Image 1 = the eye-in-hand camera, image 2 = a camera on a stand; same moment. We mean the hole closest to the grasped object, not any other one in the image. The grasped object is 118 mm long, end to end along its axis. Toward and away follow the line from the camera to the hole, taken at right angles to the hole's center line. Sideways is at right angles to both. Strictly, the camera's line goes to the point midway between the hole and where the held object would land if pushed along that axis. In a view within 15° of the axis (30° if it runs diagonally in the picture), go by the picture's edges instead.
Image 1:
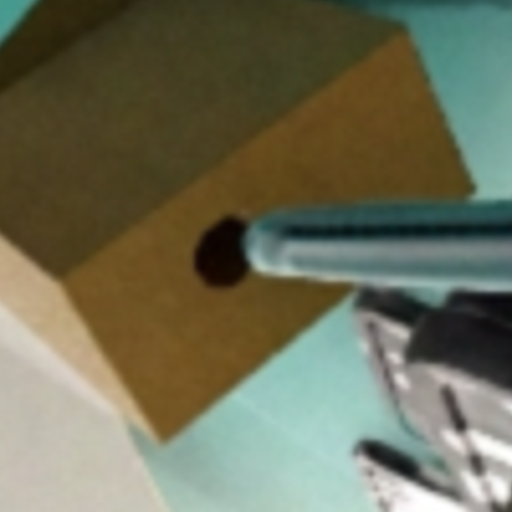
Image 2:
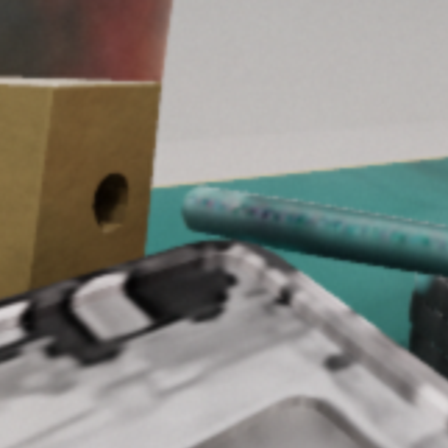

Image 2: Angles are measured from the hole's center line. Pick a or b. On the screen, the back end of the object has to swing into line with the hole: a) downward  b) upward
b
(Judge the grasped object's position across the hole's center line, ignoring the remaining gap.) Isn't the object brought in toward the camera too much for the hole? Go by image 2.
No
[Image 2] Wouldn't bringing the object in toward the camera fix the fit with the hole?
Yes
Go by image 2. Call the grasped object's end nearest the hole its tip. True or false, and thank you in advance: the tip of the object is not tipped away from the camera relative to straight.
True
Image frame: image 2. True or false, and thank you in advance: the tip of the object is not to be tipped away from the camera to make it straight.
False
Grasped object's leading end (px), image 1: [265, 238]
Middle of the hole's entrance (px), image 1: [228, 249]
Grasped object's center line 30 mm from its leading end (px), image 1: [447, 242]
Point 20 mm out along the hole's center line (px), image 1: [332, 309]
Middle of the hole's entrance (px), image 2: [112, 202]
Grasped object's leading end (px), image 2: [187, 207]
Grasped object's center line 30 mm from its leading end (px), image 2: [374, 239]
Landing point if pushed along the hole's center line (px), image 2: [132, 203]
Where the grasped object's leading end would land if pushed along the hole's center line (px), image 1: [215, 210]
